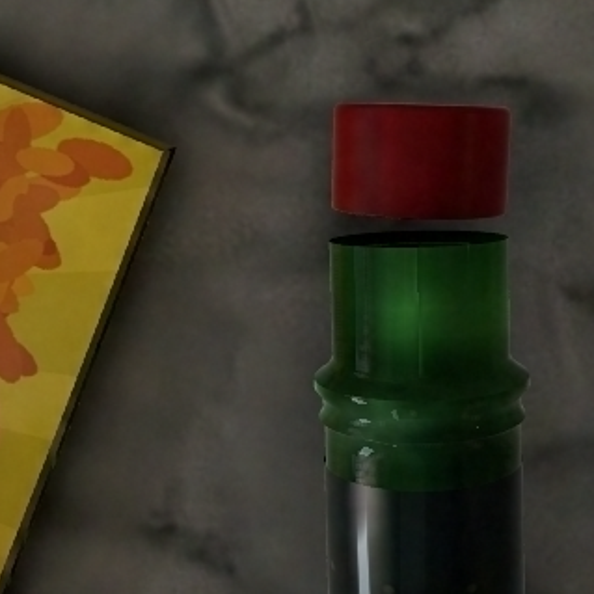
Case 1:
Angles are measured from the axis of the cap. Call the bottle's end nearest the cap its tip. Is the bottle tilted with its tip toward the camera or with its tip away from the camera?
It's tilted 3° with its tip away from the camera.
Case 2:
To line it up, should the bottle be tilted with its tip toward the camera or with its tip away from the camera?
Tilt it 3° with its tip toward the camera.
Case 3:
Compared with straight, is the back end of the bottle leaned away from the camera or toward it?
Toward the camera
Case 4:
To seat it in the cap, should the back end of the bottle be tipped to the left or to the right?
left
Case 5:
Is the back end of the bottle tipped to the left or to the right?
right
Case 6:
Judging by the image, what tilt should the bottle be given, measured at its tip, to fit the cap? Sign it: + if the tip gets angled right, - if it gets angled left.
3°
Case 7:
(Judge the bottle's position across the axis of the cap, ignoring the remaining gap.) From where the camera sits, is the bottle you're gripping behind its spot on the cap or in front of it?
In front
